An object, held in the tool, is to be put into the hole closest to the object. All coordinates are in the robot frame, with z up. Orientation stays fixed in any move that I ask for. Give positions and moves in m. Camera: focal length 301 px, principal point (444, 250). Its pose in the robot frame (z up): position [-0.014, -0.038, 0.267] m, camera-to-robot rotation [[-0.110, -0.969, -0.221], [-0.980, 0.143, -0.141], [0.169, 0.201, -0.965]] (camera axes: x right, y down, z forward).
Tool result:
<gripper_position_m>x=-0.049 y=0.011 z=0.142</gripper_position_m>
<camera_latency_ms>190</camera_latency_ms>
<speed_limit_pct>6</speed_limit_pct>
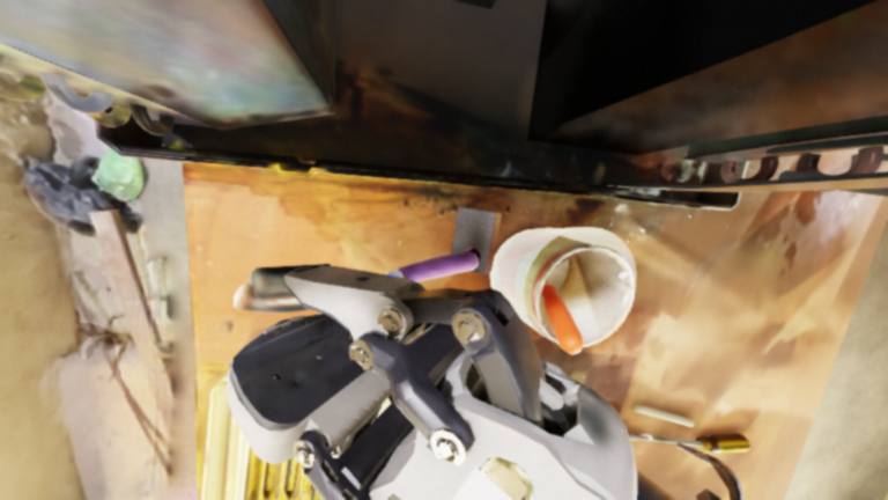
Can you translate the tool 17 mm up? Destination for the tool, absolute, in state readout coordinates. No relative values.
x=-0.049 y=0.011 z=0.159
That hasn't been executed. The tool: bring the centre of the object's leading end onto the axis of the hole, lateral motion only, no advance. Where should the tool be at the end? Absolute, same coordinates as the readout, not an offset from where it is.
x=-0.046 y=0.011 z=0.141
